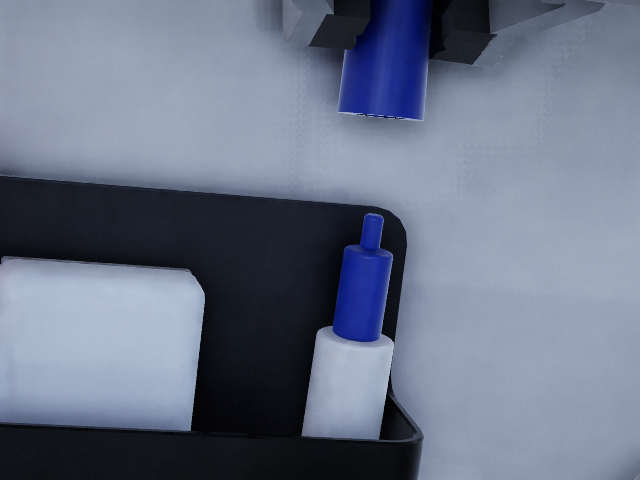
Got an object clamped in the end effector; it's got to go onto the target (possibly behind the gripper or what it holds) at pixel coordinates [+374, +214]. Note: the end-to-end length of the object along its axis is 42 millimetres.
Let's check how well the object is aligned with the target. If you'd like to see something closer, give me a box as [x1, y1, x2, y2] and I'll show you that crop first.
[240, 0, 550, 310]
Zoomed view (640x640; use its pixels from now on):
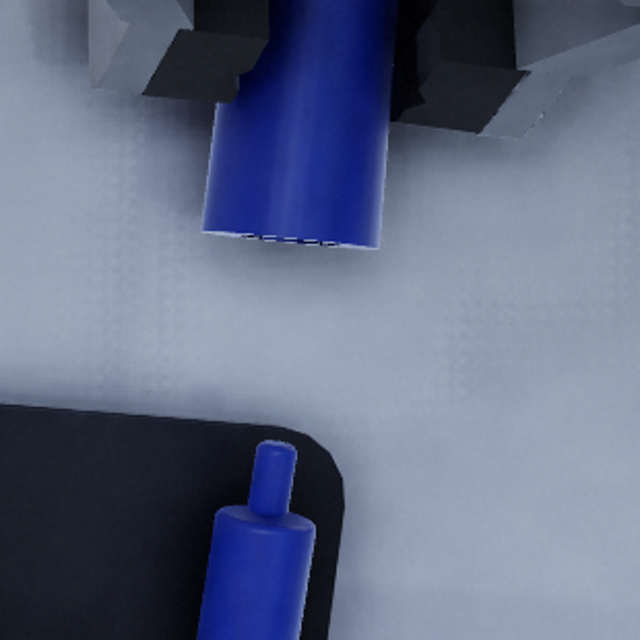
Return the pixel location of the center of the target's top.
(277, 443)
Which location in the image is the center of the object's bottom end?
(289, 240)
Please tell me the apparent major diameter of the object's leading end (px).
179 px
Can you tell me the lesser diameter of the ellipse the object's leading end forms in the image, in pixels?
5 px
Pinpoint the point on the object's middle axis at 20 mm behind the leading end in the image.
(309, 50)
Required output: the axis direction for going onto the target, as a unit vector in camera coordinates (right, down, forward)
[-0.12, 0.97, 0.19]
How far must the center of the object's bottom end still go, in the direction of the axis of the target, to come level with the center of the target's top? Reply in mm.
21.8 mm
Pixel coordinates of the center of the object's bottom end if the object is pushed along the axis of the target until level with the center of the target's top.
(262, 442)
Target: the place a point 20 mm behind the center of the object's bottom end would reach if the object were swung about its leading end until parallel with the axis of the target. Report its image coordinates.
(315, 51)
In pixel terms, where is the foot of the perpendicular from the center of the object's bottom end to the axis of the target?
(304, 241)
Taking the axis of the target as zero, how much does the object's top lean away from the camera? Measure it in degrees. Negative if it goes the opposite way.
8
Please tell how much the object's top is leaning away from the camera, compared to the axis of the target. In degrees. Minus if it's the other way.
8
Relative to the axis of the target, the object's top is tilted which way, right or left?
left
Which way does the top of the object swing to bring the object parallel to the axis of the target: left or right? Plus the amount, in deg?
right, 2°
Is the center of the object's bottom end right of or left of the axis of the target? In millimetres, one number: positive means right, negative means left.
-1.6
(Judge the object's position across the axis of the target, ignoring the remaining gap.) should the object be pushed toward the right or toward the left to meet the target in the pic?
toward the right
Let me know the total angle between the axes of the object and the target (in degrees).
8°
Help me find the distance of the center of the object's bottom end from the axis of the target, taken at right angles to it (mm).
1.7 mm
